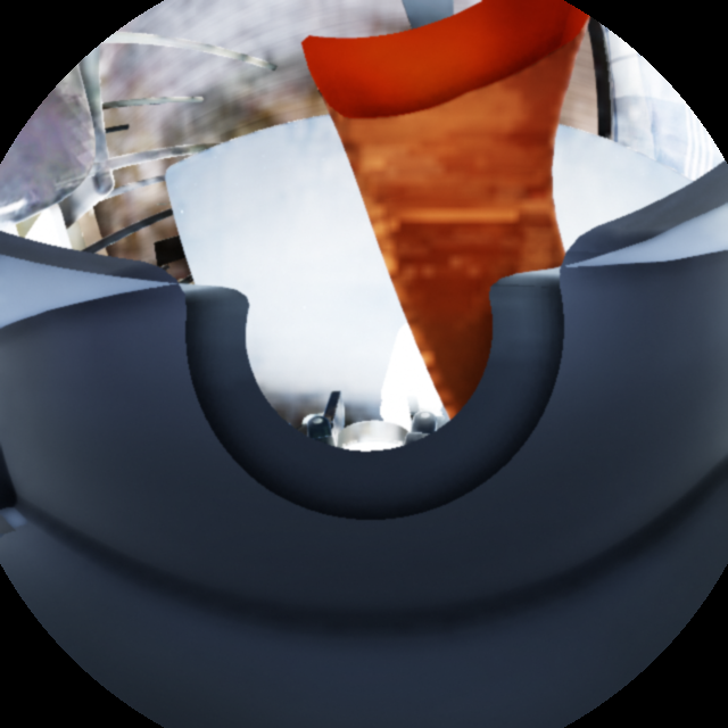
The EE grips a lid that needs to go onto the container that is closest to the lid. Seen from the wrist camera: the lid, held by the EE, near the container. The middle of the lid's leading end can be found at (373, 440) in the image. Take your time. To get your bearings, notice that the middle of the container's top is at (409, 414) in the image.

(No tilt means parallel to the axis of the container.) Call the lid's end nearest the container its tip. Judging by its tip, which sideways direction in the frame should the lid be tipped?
Right
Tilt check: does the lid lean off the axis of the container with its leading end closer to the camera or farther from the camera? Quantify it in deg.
closer, 4°
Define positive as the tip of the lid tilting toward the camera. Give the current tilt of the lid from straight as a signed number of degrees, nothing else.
4
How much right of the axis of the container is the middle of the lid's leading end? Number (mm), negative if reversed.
-17.3
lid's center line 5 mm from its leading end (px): (374, 448)
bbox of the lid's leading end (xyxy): [336, 420, 411, 456]
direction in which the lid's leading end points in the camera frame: [0.01, -0.71, 0.70]
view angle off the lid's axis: 61°
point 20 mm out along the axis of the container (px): (404, 439)
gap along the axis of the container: 25.7 mm
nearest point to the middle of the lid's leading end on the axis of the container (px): (402, 447)
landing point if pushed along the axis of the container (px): (383, 408)
